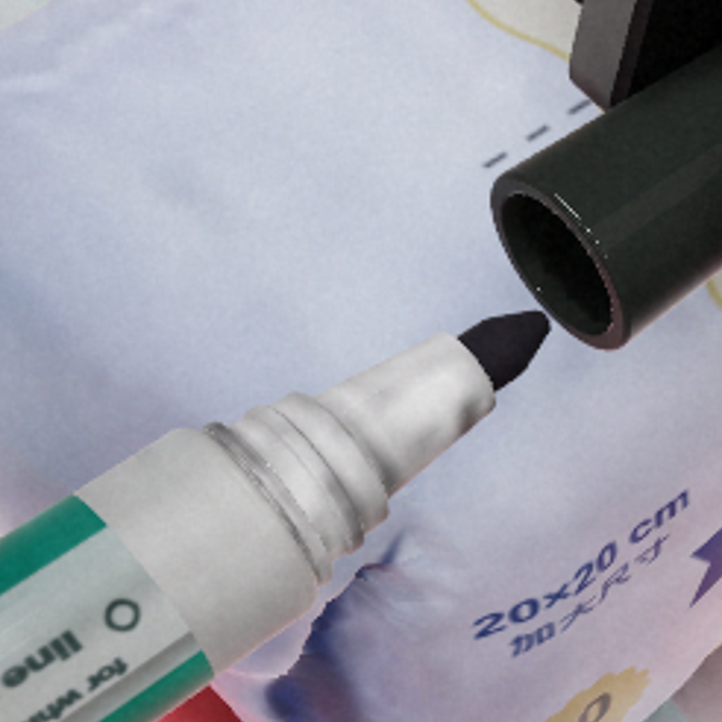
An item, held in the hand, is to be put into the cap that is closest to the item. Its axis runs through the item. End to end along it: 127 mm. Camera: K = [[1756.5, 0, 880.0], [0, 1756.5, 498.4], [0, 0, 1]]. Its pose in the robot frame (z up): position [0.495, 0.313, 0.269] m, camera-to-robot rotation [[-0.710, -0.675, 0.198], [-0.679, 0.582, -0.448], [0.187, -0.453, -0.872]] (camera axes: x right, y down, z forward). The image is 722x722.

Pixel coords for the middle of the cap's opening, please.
(556, 266)
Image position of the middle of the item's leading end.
(544, 318)
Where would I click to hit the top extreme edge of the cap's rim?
(507, 198)
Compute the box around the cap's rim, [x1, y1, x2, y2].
[503, 195, 611, 333]
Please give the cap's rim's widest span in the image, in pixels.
164 px
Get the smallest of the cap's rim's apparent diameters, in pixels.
62 px
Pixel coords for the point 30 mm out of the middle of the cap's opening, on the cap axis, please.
(236, 486)
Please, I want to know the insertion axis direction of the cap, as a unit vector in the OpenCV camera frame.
[0.68, -0.58, 0.44]
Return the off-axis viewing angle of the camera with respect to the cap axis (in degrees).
67°
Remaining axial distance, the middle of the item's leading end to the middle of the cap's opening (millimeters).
3.9 mm
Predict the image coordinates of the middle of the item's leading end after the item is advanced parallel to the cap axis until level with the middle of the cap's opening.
(583, 291)
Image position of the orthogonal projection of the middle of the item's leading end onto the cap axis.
(518, 292)
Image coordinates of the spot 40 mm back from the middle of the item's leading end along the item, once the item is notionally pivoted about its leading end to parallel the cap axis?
(91, 638)
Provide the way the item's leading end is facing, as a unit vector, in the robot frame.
[-0.02, -1.00, 0.00]
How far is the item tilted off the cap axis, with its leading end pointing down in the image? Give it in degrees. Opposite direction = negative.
1
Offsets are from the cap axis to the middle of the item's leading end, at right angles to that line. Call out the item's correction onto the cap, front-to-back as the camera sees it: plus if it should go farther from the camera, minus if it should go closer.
+1.3 mm
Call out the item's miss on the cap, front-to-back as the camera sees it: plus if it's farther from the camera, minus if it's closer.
-1.3 mm
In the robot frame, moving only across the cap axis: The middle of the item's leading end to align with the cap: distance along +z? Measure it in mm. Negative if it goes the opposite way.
0.0
